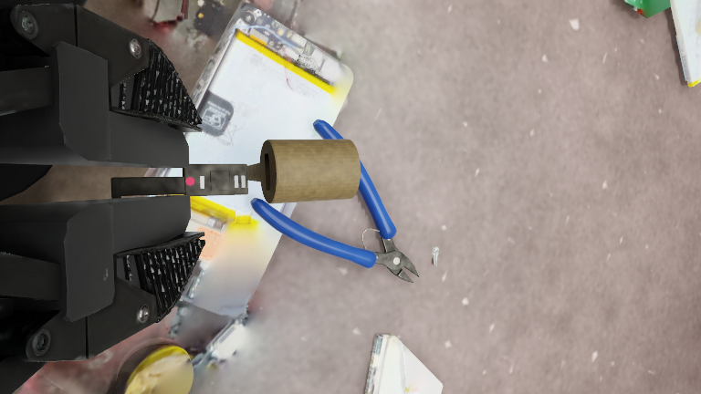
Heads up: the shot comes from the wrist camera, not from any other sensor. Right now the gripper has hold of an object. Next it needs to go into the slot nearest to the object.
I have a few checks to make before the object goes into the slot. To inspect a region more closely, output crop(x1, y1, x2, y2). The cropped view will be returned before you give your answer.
crop(110, 80, 290, 260)
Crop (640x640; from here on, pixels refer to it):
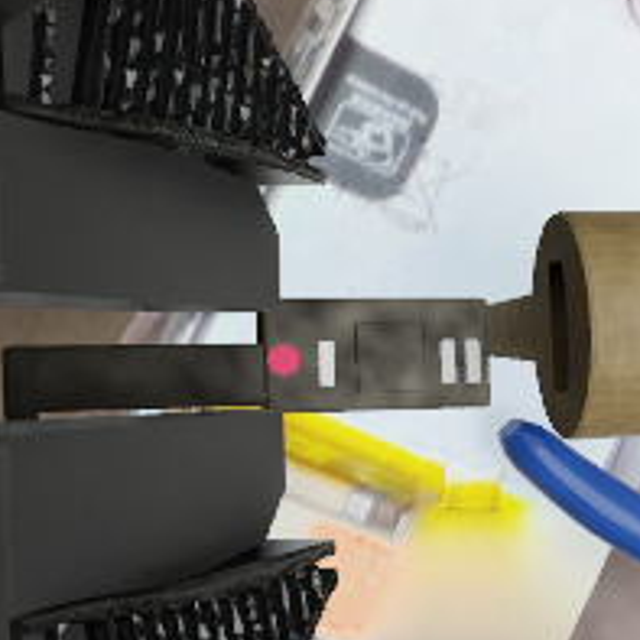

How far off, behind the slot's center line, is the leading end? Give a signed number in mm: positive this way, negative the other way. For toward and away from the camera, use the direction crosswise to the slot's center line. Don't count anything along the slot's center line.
1.7

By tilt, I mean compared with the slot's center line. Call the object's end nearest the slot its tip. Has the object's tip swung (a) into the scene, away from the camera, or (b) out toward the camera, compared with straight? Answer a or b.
a

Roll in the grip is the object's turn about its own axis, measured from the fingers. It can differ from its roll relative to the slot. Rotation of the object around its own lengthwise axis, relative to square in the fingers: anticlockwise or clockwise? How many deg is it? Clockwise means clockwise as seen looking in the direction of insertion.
Anticlockwise, 1.8 degrees
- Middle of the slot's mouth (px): (559, 326)
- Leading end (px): (484, 352)
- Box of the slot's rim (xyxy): [548, 260, 569, 391]
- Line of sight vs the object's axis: 70.5 degrees
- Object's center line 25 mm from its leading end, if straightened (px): (265, 361)
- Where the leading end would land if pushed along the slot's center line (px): (556, 349)
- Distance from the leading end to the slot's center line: 3.3 mm
